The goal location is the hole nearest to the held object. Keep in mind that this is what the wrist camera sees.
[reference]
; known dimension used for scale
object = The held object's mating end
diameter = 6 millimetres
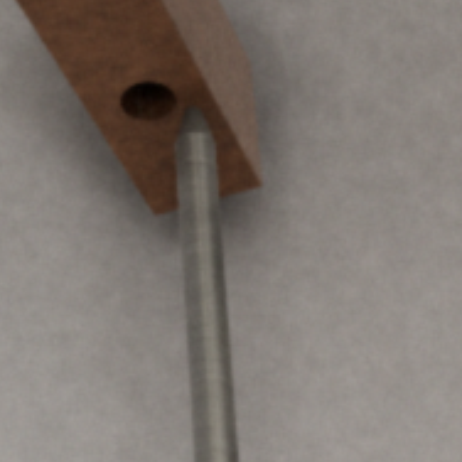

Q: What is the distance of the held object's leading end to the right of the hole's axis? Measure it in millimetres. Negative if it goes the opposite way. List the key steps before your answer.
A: Leading end at (192, 110), hole at (148, 101)
Gap along the axis ≈ 0.9 mm
Pushed straight in, it lands at (192, 106)
Its miss has a component of 43.6 px right
Scale that way ≈ 6.58 px/mm
Offset = 43.6 / 6.58 = 6.6 mm
So: +6.6

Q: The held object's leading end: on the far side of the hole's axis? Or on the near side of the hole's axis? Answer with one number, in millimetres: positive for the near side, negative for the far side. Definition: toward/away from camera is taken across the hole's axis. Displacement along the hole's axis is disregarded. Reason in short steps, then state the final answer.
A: Leading end at (192, 110), hole at (148, 101)
Gap along the axis ≈ 0.9 mm
Pushed straight in, it lands at (192, 106)
Its miss has a component of 7.5 px to the far side
Scale that way ≈ 4.48 px/mm
Offset = 7.5 / 4.48 = 1.7 mm
So: -1.7
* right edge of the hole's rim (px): (176, 99)
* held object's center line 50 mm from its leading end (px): (211, 381)
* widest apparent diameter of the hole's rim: 56 px
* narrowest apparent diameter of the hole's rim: 38 px
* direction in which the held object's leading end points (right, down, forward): [-0.08, -0.85, 0.52]
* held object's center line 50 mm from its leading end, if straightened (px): (213, 385)
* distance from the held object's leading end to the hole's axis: 6.8 mm
